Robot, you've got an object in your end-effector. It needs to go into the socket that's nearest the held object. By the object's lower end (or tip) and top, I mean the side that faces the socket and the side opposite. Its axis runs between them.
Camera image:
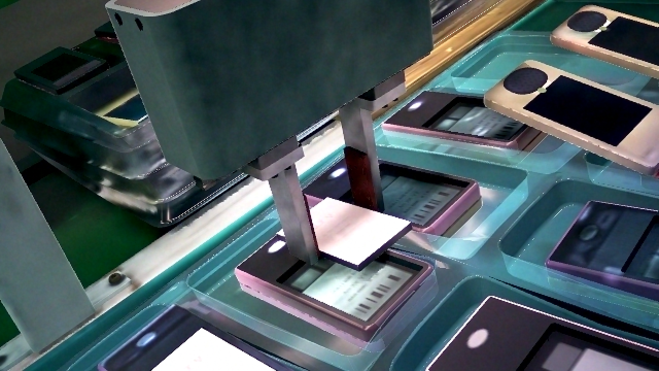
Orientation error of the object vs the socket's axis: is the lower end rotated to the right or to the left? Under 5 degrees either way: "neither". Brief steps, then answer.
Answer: Lower end at (343, 234)
10 mm back along its center line: (338, 219)
If it were straight, that would be at (338, 220)
The difference has a component of 0.6 px to the right
At about 1.84 px/mm, that's 0.6 / 1.84 = 0.3 mm
Its top leans asin(0.3 / 10) = 2° that way, so its lower end points to the left
Answer: neither
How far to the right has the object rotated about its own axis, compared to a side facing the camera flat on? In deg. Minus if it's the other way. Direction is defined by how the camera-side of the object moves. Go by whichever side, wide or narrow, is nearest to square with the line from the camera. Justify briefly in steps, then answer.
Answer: Across its lower end, its midline runs from (316, 255) to (368, 215)
Square to the camera, that would run from (307, 245) to (379, 223)
So it's rolled about 35° to the right
Answer: +35
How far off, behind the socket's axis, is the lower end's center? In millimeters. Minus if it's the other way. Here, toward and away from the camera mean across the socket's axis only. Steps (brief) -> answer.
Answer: Lower end at (343, 234), socket at (346, 274)
Gap along the axis ≈ 2.2 mm
Pushed straight in, it lands at (344, 237)
Its miss has a component of 35.0 px away from the viewer
Scale that way ≈ 1.09 px/mm
Offset = 35.0 / 1.09 = 32.1 mm
Answer: +32.1
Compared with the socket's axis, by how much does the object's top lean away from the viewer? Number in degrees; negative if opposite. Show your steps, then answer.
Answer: If it were straight, the object would be seen about 56° from end-on
It's seen about 59° from end-on
Its top leans 59 - 56 = 3° away from the viewer, so its lower end points toward the viewer
Answer: +3
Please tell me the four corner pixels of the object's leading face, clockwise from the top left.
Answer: (278, 240), (329, 203), (412, 229), (359, 272)
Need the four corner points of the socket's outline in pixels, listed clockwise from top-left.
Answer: (274, 281), (329, 233), (425, 266), (368, 323)
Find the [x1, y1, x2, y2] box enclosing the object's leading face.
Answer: [278, 203, 412, 272]
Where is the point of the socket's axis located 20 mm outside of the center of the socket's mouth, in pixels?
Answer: (335, 243)
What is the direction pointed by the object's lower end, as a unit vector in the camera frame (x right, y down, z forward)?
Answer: [0.26, 0.85, 0.45]
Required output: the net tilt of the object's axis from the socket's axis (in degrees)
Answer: 3 degrees
